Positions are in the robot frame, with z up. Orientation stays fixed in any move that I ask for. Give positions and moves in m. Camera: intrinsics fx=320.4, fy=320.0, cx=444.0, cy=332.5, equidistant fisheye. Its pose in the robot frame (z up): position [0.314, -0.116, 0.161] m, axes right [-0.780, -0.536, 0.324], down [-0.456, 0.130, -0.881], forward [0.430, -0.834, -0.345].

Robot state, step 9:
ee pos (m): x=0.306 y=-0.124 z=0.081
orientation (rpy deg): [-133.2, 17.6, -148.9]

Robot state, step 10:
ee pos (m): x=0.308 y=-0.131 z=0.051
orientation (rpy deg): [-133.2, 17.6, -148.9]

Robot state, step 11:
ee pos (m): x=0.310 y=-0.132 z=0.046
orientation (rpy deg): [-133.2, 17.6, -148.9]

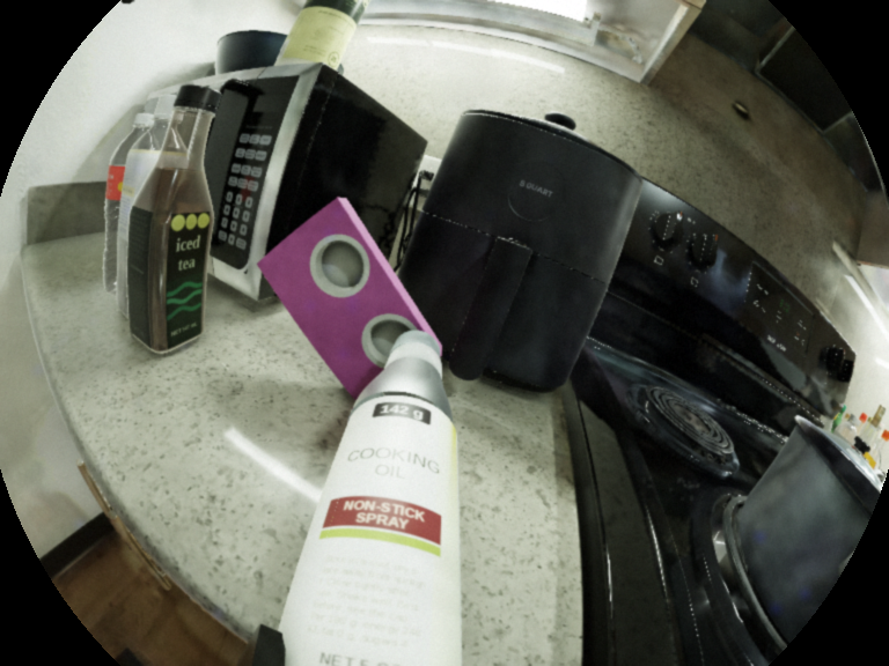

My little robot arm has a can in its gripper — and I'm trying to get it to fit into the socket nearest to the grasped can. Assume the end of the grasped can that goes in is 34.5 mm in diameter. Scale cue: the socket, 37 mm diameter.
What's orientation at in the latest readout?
[-133.2, 17.6, -148.9]

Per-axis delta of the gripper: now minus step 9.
x=0.004 y=-0.008 z=-0.035
